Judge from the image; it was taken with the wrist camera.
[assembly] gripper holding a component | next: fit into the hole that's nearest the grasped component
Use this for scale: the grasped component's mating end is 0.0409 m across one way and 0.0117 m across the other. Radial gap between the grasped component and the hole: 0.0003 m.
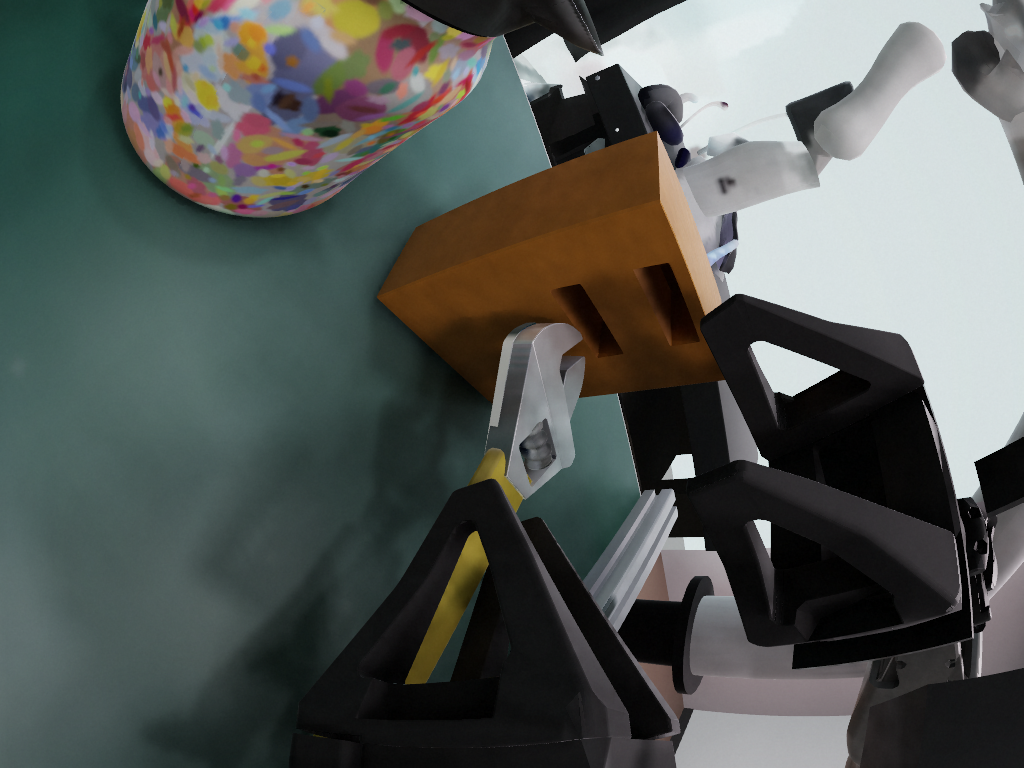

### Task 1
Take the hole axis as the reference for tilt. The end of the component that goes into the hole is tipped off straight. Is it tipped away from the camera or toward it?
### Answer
away
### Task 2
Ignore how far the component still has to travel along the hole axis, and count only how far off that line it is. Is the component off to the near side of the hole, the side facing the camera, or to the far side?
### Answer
far
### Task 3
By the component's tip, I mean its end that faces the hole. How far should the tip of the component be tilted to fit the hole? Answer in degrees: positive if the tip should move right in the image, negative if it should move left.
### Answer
-12.8°
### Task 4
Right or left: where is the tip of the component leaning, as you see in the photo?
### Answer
right
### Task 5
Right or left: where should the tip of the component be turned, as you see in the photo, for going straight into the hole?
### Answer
left
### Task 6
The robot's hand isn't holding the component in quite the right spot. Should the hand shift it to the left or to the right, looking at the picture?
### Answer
It should shift it to the right.
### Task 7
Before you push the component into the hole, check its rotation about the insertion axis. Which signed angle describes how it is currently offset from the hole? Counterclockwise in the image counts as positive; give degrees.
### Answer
-4.1°
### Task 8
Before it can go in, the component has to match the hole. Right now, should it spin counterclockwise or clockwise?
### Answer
counterclockwise
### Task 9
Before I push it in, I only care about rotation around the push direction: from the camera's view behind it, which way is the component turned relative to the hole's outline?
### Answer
Clockwise
